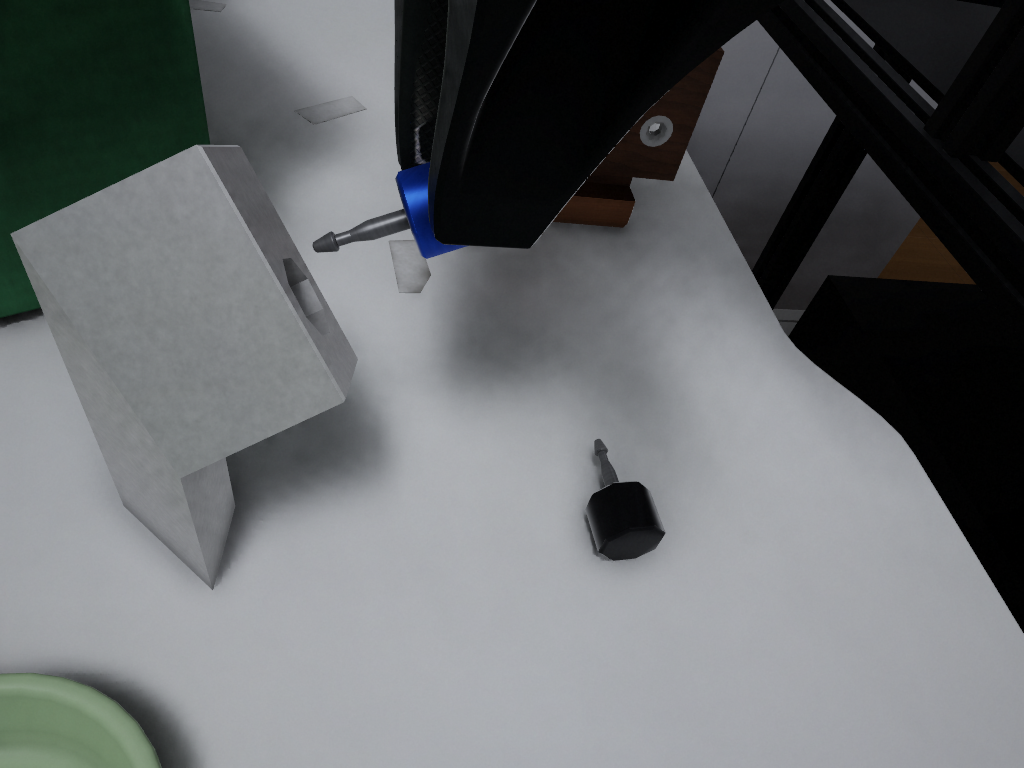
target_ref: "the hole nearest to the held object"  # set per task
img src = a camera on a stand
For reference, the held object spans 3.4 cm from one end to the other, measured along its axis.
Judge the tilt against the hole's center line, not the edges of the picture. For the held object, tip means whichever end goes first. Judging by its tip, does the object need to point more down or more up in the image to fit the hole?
down
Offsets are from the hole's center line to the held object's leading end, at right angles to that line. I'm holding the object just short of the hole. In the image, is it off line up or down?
up
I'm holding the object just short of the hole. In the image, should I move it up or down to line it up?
down
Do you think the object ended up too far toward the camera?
No
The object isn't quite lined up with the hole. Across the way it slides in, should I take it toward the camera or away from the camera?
toward
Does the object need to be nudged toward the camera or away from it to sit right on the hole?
Toward it
